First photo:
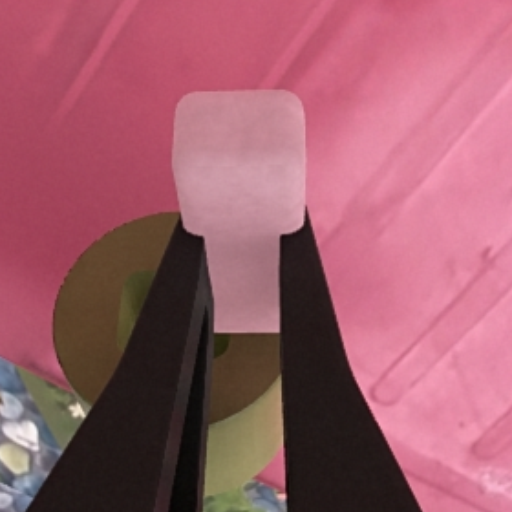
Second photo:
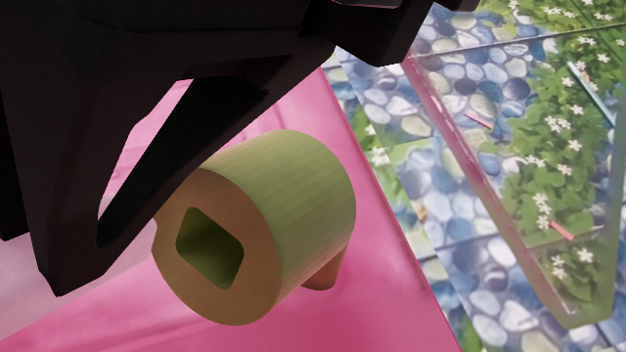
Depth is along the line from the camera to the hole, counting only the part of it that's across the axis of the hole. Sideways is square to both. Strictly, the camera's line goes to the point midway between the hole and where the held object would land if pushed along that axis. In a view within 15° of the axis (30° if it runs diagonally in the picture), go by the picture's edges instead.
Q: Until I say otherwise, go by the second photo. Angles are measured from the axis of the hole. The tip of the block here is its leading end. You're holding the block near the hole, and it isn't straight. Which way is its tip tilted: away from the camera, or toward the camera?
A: away

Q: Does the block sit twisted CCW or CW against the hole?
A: It sits twisted 2° CCW.

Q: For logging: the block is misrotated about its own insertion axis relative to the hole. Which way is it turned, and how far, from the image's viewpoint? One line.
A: counterclockwise 2 degrees

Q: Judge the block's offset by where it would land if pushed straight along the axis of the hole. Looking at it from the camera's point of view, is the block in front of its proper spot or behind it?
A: behind

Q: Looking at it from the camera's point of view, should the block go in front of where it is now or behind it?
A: front

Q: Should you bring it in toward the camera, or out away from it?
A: In toward the camera

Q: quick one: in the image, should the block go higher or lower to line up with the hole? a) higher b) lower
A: b

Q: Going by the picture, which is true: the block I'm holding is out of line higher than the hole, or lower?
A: higher
